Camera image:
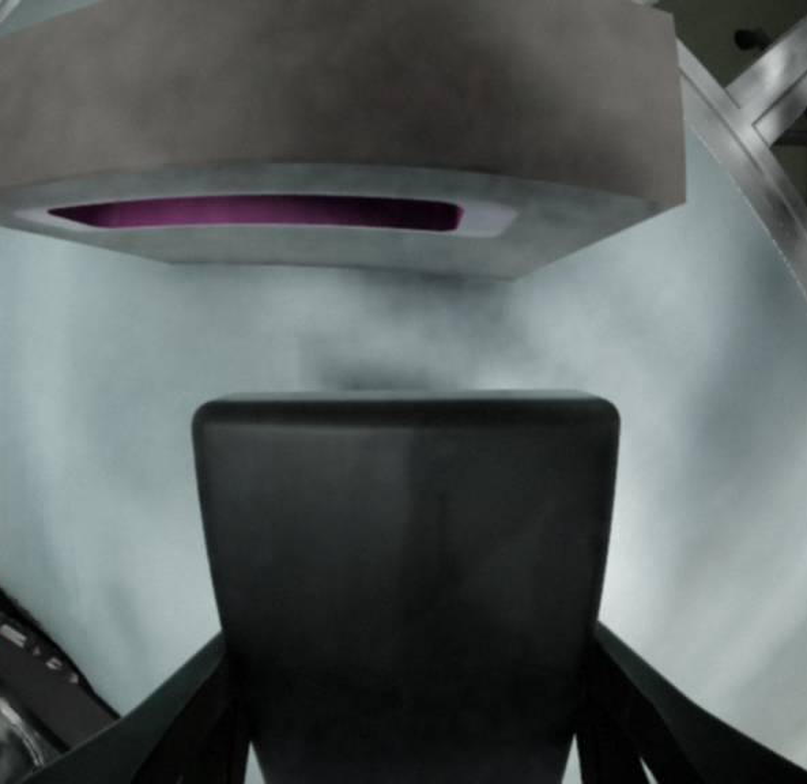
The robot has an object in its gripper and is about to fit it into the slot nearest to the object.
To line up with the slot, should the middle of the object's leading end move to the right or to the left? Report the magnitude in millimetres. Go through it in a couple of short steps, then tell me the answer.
Leading end at [404, 394], slot at [239, 211]
Gap along the axis ≈ 27.8 mm
Pushed straight in, it lands at [417, 222]
Its miss has a component of 180.7 px to the right
Scale that way ≈ 6.29 px/mm
Offset = 180.7 / 6.29 = 28.7 mm
Answer: Left, 28.7 mm
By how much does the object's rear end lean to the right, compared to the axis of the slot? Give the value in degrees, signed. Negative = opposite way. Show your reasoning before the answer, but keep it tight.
Leading end at [404, 394]
50 mm back along its center line: [409, 652]
If it were straight, that would be at [388, 651]
The difference has a component of 20.7 px to the right
At about 5.12 px/mm, that's 20.7 / 5.12 = 4.0 mm
Its rear end leans asin(4.0 / 50) = 5° that way, so its leading end points to the left
Answer: 5
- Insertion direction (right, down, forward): [0.08, -0.99, -0.13]
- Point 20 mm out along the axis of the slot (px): [228, 335]
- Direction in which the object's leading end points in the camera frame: [-0.01, -0.99, -0.13]
